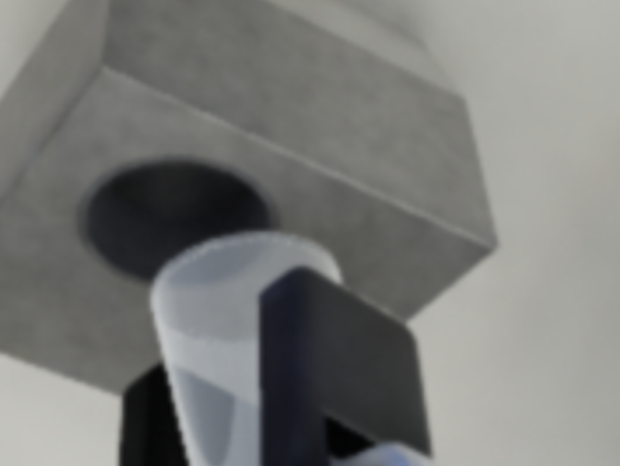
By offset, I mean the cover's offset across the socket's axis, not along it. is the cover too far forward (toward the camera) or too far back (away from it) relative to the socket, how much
too far forward, 9.4 mm
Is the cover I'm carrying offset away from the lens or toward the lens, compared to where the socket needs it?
It's offset toward the lens.
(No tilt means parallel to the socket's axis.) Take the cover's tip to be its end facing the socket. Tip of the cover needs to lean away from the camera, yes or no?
Yes
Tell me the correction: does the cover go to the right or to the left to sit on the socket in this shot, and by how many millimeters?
To the left, 9.8 millimeters
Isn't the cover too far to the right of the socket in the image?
Yes
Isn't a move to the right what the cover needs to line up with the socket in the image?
No
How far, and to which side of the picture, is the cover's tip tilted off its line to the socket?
7° to the left
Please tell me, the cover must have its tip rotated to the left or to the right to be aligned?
To the right.
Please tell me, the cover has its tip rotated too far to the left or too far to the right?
Too far to the left.
